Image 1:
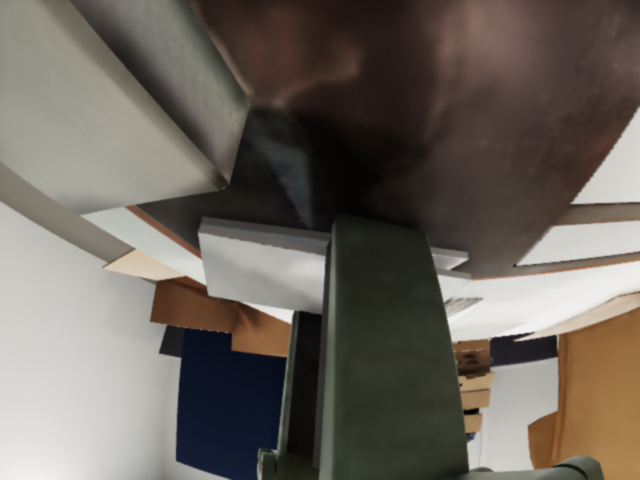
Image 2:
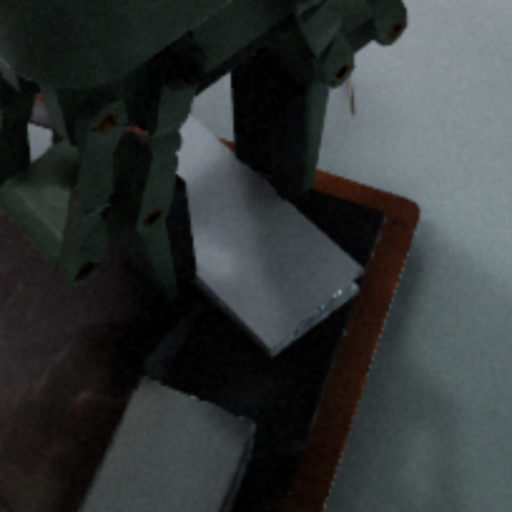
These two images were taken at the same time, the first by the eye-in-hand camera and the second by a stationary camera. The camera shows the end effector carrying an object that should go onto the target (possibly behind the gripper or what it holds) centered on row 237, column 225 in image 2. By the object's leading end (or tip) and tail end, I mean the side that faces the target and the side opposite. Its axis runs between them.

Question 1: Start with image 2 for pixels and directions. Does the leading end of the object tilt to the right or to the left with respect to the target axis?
right
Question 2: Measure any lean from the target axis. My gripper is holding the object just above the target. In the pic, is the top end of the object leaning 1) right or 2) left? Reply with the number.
2
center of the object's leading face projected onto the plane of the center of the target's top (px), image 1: (332, 265)
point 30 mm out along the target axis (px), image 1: (330, 366)
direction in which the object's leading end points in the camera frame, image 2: [0.07, 0.59, 0.81]
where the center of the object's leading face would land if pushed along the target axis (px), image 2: (225, 239)
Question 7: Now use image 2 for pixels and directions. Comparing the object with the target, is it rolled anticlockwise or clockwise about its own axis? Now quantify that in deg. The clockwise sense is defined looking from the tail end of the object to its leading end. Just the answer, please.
1 degree clockwise
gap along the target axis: 6 mm
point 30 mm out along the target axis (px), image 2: (234, 165)
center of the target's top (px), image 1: (333, 266)
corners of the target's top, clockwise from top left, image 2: (98, 190), (187, 140), (361, 287), (272, 354)
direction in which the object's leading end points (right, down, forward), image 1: [0.04, -0.80, 0.60]
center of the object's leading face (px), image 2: (226, 225)
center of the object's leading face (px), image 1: (332, 285)
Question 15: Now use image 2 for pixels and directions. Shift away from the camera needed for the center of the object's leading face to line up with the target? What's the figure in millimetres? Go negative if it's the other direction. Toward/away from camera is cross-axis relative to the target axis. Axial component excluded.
1
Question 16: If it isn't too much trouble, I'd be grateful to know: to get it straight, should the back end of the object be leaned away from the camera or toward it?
Away
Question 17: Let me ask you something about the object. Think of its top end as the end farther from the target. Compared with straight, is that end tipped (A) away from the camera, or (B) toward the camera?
B
